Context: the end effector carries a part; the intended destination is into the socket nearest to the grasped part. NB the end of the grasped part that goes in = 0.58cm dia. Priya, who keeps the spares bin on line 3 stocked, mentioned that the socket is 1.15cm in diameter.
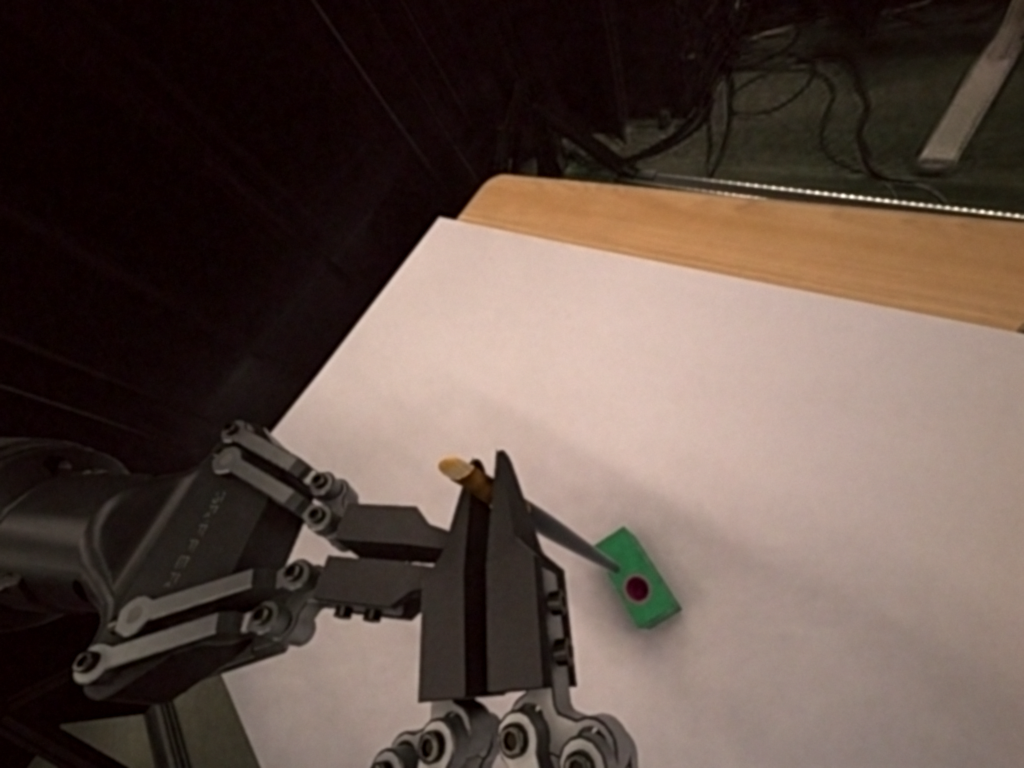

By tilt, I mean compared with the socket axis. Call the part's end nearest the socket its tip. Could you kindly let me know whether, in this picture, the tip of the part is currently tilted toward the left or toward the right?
The tip is tilted toward the right.
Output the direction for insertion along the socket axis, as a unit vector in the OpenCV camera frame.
[0.43, 0.46, 0.78]
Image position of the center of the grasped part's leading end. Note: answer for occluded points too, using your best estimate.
x=615, y=569
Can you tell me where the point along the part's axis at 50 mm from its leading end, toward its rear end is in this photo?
x=581, y=547
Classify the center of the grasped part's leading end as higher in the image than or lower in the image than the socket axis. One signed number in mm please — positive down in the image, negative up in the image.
-7
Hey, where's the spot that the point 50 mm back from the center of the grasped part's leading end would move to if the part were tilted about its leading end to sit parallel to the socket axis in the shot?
x=586, y=553
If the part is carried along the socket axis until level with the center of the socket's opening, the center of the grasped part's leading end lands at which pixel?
x=626, y=574
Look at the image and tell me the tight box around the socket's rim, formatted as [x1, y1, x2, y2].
[626, 577, 648, 600]
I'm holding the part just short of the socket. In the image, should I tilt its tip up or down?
Up
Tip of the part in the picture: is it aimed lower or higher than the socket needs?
lower
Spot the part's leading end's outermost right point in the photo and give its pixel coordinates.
x=621, y=568
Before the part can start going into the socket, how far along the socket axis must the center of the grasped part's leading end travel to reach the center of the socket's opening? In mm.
Unclear when looking along the axis: about 15 to 43 mm. A look from the side would help.
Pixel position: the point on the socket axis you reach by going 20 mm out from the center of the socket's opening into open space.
x=628, y=584
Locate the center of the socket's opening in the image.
x=637, y=588
